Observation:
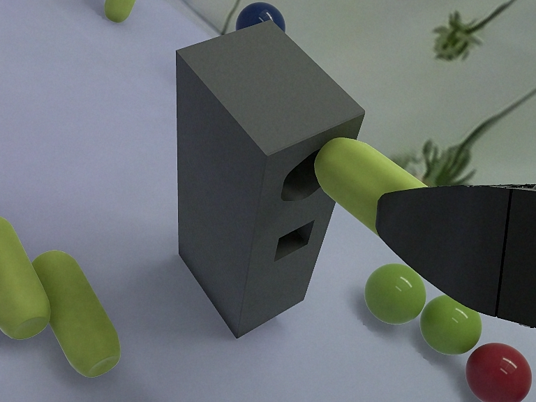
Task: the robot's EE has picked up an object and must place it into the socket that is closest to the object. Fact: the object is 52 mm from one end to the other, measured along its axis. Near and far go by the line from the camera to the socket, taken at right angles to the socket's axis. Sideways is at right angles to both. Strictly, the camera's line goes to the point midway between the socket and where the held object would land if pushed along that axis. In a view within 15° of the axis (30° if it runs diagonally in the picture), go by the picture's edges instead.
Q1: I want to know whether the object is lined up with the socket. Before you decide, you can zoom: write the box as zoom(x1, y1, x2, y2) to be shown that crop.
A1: zoom(240, 50, 430, 240)
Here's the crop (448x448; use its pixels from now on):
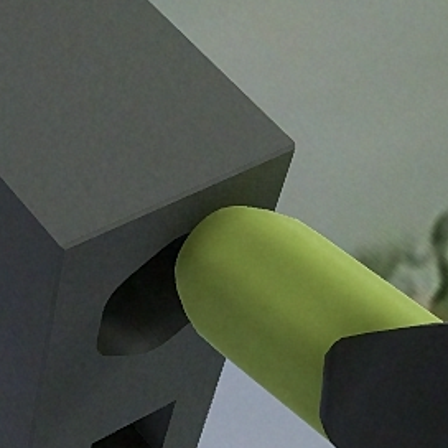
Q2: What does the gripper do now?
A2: Tilt the object's back end 8.1 degrees to the left and 4.5 degrees further from the camera, pivoting on its leading end. Move the object 9 mm to the left and 5 mm further from the camera. Then guide it straight in.
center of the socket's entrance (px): (167, 295)
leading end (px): (208, 247)
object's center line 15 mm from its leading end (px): (285, 305)
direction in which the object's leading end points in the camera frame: [-0.63, -0.56, 0.53]
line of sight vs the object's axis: 59.4 degrees
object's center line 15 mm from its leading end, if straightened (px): (276, 319)
